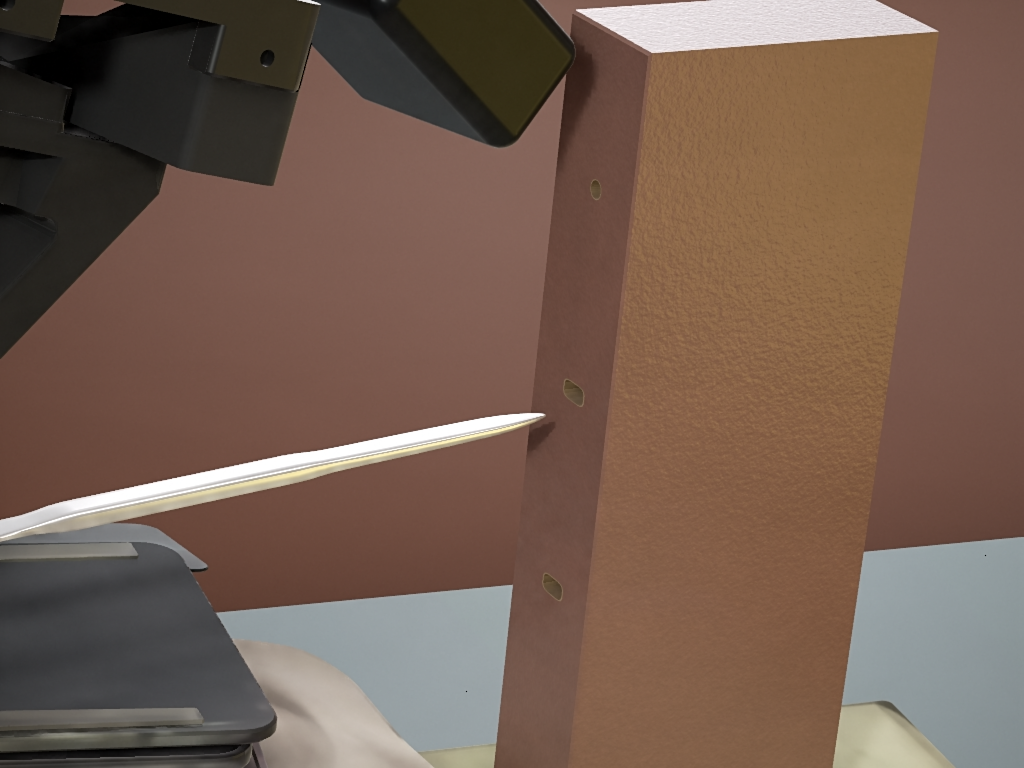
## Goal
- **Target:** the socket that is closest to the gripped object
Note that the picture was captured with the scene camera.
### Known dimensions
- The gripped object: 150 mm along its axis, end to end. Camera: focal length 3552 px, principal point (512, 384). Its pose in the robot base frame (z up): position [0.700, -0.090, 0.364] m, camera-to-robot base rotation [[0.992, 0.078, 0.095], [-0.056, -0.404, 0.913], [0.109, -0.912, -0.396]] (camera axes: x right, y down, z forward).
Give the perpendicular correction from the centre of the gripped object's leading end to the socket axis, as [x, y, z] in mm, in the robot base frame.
[-0.6, 1.2, 2.9]

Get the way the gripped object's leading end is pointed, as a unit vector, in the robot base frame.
[0.83, 0.56, 0.00]

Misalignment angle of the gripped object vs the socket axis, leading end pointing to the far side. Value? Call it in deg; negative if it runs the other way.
7

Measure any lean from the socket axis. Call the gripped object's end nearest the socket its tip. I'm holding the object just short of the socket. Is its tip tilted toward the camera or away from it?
Away from the camera.

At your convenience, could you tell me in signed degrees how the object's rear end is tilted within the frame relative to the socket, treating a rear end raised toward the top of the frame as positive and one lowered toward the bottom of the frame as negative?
-4°

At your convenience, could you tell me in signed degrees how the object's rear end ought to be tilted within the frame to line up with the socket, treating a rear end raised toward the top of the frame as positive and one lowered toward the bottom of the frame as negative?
+4°

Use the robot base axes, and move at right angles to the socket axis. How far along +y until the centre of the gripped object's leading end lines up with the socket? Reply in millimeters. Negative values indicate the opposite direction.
1

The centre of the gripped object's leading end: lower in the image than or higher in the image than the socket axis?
lower

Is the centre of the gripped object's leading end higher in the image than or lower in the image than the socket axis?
lower

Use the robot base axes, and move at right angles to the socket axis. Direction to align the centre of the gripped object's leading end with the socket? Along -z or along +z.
+z
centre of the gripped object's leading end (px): (544, 414)
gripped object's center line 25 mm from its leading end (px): (429, 439)
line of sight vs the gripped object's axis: 54 degrees
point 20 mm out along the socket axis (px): (475, 405)
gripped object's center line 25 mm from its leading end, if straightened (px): (419, 431)
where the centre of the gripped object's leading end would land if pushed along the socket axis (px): (575, 410)
